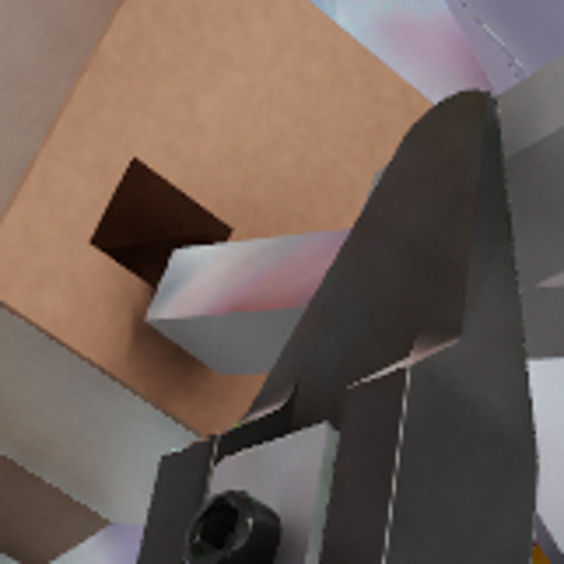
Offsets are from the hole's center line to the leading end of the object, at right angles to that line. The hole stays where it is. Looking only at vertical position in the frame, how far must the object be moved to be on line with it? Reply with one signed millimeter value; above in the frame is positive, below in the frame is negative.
+8.0 mm

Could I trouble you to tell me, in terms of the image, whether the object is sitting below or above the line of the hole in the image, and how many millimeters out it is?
Below, 8.0 mm

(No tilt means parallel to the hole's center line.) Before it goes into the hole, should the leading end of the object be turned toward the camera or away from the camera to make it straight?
away

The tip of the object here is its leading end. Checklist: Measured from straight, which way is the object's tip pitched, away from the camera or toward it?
The tip is pitched 8° toward the camera.

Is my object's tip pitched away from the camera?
No.

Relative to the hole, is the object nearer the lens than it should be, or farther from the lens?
Farther

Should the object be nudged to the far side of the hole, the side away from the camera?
No

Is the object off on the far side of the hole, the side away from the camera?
Yes
